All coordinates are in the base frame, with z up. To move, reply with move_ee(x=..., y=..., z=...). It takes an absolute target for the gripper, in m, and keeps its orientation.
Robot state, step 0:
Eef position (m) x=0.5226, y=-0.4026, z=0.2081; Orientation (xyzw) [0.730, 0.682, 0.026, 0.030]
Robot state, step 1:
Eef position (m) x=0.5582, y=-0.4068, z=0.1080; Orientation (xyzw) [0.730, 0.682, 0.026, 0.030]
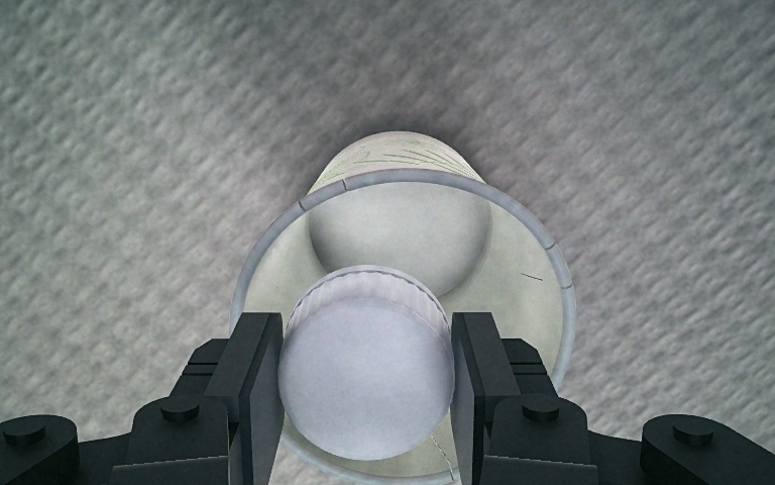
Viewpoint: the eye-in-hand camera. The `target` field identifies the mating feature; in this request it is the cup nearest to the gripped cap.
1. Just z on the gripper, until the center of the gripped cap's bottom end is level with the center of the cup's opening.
move_ee(x=0.5582, y=-0.4068, z=0.0964)

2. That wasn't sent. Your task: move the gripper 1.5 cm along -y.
move_ee(x=0.5582, y=-0.4218, z=0.1080)

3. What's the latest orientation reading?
[0.730, 0.682, 0.026, 0.030]
